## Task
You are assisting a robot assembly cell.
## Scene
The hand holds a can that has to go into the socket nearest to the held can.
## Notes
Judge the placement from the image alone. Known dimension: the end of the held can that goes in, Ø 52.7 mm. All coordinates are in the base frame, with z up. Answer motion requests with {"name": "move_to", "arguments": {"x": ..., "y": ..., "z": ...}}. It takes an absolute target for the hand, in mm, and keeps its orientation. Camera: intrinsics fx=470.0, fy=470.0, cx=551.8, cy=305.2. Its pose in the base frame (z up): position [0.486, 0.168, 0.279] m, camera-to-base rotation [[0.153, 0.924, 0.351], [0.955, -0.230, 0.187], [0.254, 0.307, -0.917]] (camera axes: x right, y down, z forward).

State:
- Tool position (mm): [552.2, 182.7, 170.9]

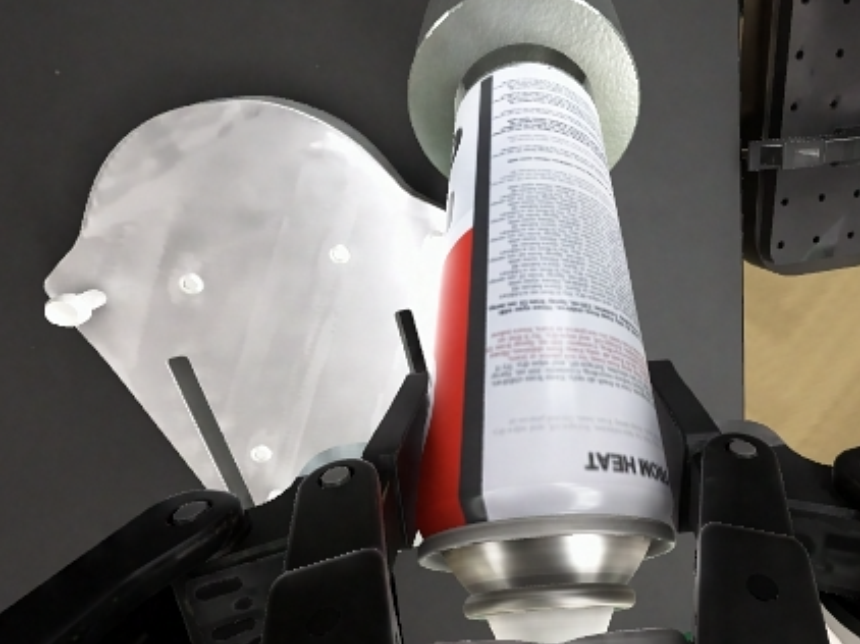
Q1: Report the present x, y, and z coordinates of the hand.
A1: [552.2, 182.7, 170.9]
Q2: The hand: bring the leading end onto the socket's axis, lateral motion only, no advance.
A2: {"name": "move_to", "arguments": {"x": 552.0, "y": 182.4, "z": 170.9}}
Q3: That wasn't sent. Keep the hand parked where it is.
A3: {"name": "move_to", "arguments": {"x": 552.2, "y": 182.7, "z": 170.9}}
